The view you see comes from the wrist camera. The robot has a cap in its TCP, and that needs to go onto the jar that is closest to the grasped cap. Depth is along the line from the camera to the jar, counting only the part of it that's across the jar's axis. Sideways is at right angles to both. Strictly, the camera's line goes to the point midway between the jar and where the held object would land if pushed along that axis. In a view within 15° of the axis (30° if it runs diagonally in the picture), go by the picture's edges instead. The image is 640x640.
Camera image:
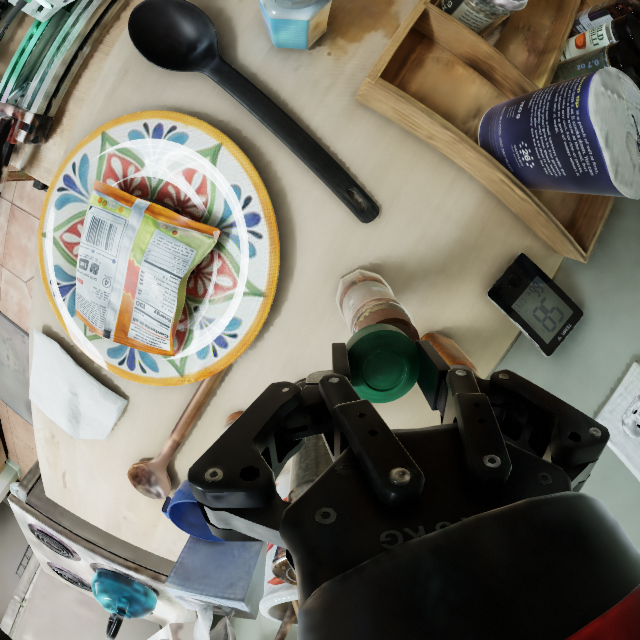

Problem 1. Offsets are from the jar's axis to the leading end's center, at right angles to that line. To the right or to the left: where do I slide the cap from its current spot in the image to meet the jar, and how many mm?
To the right, 9.2 mm

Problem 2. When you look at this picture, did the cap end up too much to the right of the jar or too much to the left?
left

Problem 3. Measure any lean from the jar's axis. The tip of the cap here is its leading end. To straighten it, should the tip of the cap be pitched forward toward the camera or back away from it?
The tip should be pitched forward toward the camera.

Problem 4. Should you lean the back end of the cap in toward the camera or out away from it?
away
